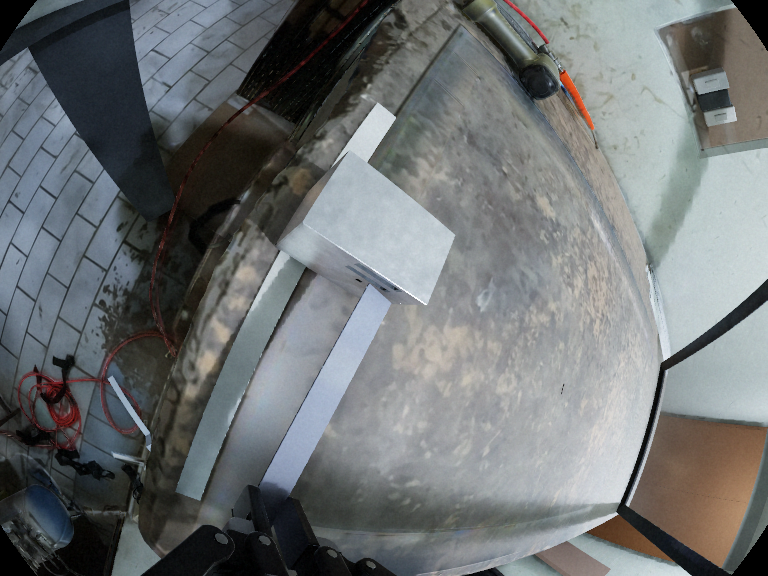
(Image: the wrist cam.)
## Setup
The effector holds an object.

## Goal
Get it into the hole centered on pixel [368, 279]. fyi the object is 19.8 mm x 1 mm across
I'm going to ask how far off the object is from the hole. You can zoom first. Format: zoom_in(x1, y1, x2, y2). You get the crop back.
zoom_in(290, 240, 470, 420)
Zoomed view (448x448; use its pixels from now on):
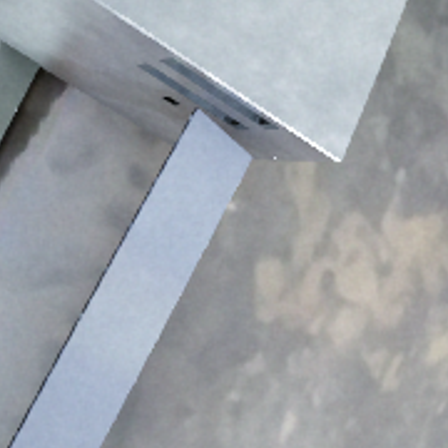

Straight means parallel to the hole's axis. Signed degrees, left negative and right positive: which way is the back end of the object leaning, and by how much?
-3°

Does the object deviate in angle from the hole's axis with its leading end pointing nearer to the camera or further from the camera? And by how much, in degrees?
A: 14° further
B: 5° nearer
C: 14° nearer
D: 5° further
D

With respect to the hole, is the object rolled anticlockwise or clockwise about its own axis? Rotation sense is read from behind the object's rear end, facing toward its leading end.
clockwise

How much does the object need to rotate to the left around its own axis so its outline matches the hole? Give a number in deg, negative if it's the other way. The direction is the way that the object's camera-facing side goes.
12

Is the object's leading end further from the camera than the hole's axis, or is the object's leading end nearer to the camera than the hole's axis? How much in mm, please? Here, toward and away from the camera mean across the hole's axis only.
further, 5.5 mm

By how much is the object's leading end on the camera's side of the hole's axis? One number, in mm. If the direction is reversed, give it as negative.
-5.5
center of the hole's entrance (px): [194, 98]
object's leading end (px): [224, 133]
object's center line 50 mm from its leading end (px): [114, 336]
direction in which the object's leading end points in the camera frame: [0.44, -0.82, 0.35]
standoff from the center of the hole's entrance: 2.7 mm
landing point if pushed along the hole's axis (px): [229, 122]
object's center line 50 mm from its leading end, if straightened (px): [126, 342]
